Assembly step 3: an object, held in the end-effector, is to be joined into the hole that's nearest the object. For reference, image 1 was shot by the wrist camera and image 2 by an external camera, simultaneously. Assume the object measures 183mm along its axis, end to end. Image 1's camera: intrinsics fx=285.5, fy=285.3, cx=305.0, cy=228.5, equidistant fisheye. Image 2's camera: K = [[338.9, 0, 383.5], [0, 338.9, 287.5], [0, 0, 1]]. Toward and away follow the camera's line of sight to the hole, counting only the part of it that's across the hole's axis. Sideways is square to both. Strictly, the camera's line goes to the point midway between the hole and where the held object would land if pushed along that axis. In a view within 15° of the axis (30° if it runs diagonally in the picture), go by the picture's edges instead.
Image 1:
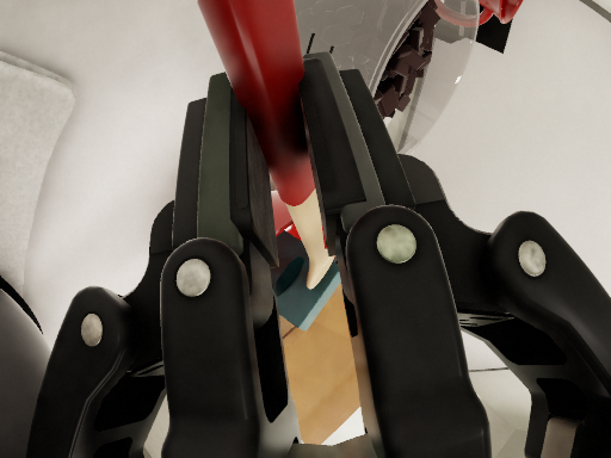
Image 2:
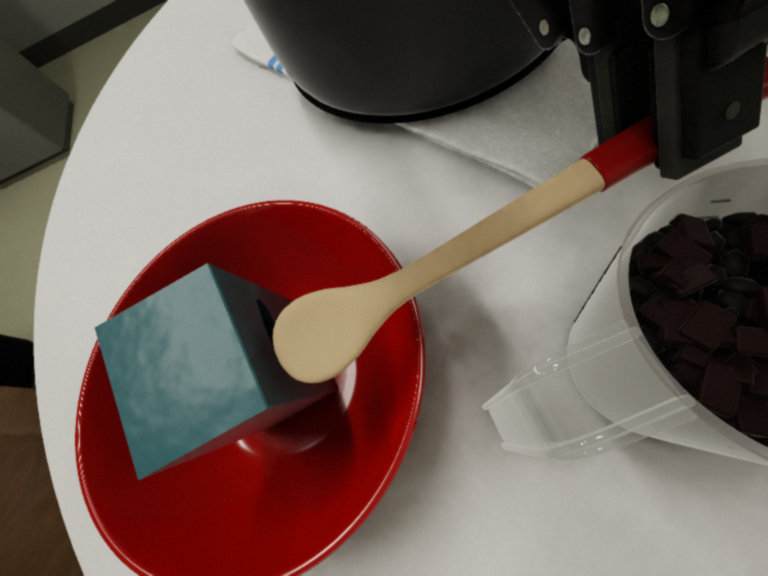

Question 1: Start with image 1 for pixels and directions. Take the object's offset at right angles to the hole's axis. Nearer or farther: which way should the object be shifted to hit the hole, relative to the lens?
Farther

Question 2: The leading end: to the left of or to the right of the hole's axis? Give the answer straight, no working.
Right

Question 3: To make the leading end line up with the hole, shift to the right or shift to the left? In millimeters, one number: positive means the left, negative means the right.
+22.0

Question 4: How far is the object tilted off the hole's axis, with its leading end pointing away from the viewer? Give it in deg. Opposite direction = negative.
+1
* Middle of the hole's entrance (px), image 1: (288, 276)
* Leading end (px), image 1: (322, 274)
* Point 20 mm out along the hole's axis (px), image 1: (283, 269)
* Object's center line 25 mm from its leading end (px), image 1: (320, 265)
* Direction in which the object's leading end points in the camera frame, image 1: [0.11, 0.37, 0.92]
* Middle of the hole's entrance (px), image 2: (274, 335)
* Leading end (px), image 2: (279, 357)
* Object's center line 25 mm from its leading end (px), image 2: (343, 320)
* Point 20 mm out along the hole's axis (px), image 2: (317, 311)
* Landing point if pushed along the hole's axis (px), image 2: (262, 367)
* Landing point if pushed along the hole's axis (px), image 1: (322, 276)

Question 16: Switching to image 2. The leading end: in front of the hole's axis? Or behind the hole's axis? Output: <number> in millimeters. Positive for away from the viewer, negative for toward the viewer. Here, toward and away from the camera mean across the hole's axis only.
-23.3
